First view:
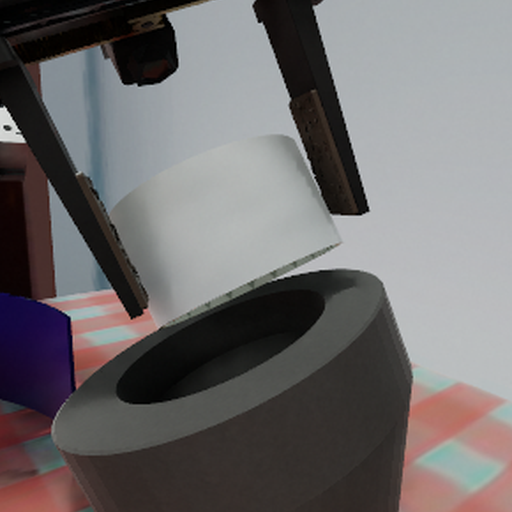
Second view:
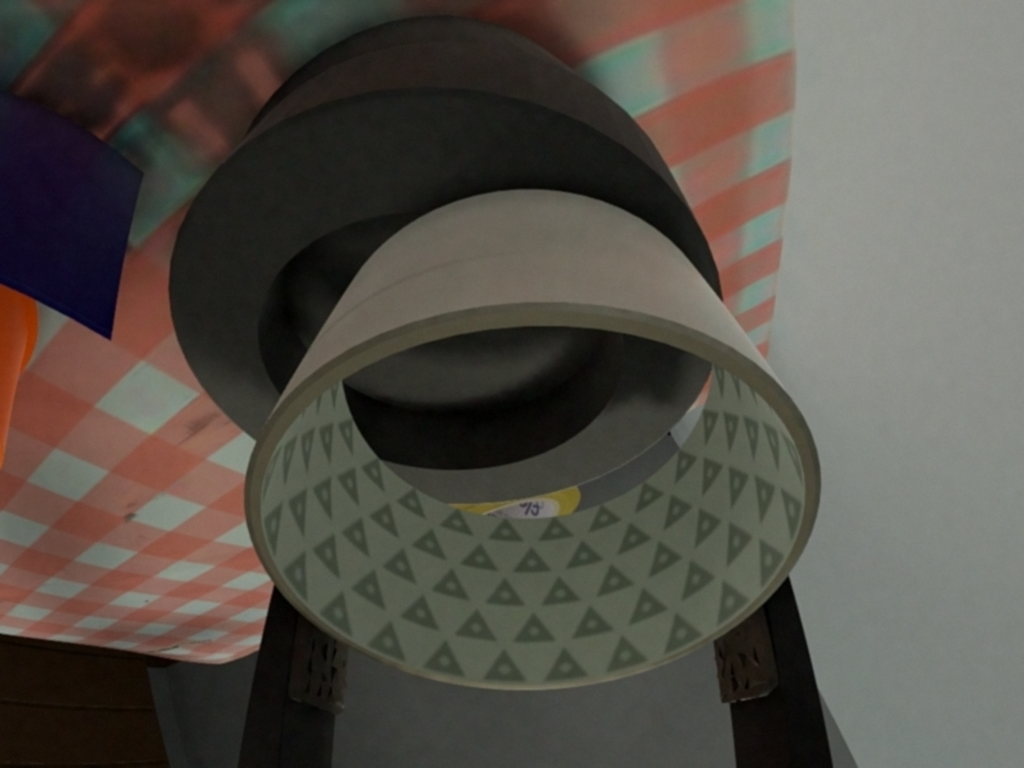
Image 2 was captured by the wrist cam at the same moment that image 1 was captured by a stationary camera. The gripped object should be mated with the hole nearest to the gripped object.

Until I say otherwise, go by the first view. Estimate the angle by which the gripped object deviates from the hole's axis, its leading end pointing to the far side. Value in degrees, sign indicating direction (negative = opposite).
-15.3
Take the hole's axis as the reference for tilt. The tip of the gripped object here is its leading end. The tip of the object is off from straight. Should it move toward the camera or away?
away
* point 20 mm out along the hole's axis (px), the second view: (430, 446)
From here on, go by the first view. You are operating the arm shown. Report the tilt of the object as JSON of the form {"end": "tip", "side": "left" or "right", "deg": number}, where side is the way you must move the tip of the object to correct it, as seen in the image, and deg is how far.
{"end": "tip", "side": "left", "deg": 2.0}
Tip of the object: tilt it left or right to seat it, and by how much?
Left by 2.0°
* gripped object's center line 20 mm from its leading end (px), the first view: (232, 240)
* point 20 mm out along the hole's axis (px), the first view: (201, 291)
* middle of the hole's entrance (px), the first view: (222, 338)
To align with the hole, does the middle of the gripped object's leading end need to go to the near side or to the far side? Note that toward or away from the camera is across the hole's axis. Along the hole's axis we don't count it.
near side
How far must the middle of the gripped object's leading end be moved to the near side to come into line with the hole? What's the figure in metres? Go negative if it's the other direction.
0.0096
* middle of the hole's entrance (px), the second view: (437, 373)
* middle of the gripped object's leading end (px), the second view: (528, 391)
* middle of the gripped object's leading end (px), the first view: (253, 285)
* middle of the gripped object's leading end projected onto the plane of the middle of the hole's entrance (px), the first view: (264, 311)
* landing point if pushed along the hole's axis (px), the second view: (526, 347)
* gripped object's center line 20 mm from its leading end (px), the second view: (531, 458)
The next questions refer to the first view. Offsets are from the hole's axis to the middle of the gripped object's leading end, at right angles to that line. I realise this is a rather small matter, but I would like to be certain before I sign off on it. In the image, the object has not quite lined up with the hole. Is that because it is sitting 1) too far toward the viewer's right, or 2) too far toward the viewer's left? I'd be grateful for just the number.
1
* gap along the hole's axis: 0.0120 m
